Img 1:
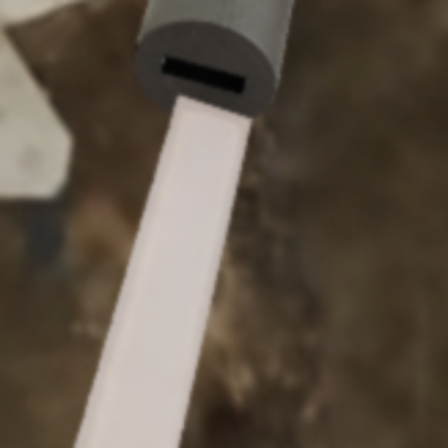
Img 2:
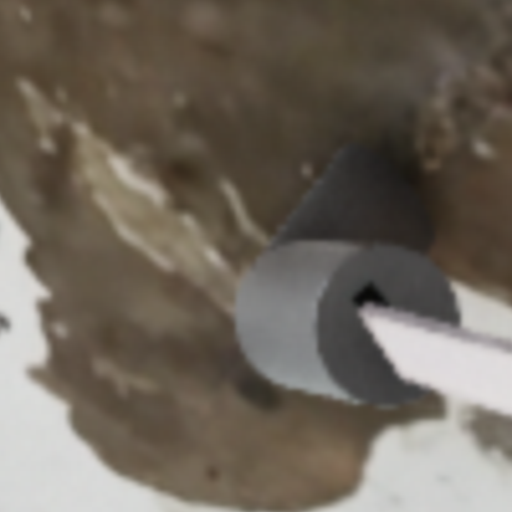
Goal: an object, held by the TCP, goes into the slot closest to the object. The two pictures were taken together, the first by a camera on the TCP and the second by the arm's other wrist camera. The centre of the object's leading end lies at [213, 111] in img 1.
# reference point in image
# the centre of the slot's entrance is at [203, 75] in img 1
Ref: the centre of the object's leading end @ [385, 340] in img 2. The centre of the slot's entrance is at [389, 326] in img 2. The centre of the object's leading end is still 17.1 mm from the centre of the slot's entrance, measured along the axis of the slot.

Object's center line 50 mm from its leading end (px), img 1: [166, 294]
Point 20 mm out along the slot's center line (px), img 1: [187, 140]
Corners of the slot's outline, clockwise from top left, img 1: [164, 55], [246, 77], [242, 94], [161, 72]
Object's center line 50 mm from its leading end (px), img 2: [492, 373]
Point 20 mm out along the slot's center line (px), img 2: [430, 331]
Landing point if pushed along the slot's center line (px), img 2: [351, 335]
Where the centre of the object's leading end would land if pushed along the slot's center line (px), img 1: [226, 56]
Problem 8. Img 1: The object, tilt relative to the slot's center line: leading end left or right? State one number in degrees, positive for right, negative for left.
1
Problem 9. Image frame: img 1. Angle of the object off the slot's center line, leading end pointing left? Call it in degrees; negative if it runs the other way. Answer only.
-1
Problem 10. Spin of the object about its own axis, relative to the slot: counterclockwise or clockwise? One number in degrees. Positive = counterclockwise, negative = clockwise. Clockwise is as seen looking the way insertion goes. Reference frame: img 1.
-4
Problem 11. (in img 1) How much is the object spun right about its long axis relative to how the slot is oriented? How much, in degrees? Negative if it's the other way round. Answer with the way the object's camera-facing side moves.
4
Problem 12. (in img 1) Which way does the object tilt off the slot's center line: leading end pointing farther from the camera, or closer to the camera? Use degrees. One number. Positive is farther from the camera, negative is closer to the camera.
4
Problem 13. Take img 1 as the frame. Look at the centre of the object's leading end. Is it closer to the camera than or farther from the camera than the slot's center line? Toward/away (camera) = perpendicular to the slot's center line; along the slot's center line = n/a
Closer
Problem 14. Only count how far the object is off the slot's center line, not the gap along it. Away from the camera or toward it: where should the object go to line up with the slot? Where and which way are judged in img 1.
Away from it
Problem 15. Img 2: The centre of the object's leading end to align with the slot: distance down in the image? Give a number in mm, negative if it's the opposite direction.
-2.9
